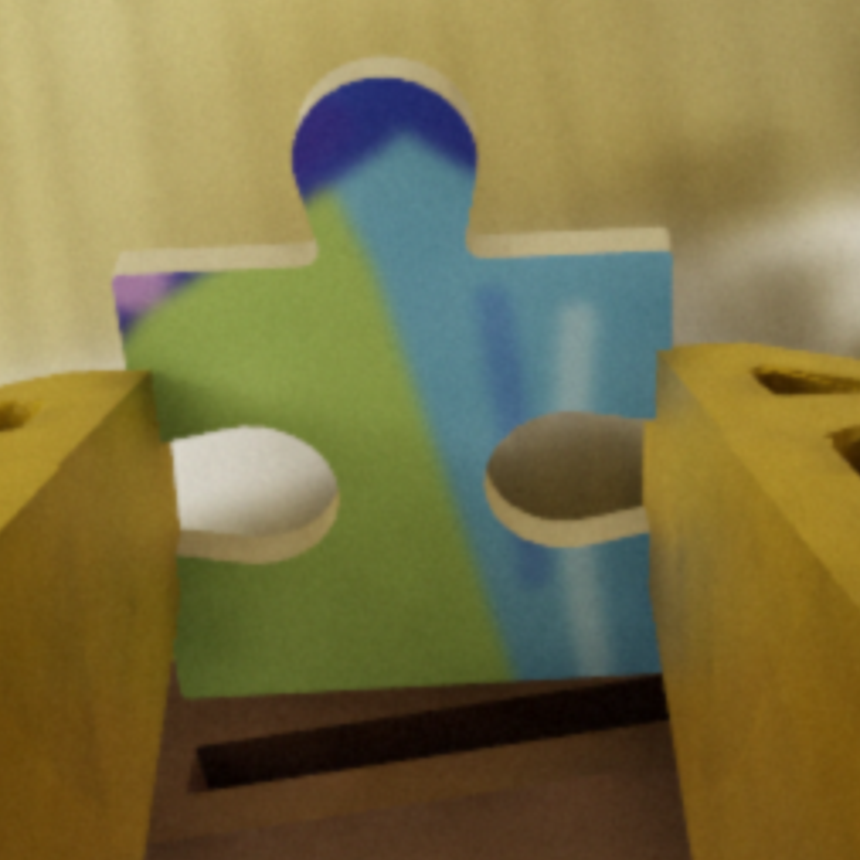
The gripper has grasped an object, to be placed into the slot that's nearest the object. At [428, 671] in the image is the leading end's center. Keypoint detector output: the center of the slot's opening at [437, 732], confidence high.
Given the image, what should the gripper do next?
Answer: Swing the object's back end 6.0° left and 6.0° farther from the camera, pivoting on its leading end. Then push it straight in.
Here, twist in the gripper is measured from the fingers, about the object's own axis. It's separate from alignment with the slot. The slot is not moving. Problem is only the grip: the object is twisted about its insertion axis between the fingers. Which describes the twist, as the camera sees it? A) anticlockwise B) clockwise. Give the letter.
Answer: B
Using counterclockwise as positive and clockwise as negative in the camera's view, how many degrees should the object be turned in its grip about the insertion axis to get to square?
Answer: +1.6°
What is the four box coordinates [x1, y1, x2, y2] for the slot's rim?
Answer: [185, 671, 688, 794]
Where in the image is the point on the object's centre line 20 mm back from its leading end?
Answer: [405, 396]
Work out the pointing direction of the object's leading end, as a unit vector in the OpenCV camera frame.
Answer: [0.02, 0.88, 0.47]
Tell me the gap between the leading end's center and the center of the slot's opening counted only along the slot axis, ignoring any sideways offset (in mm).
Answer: 5.0
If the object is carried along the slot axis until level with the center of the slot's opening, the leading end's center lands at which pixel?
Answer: [443, 737]
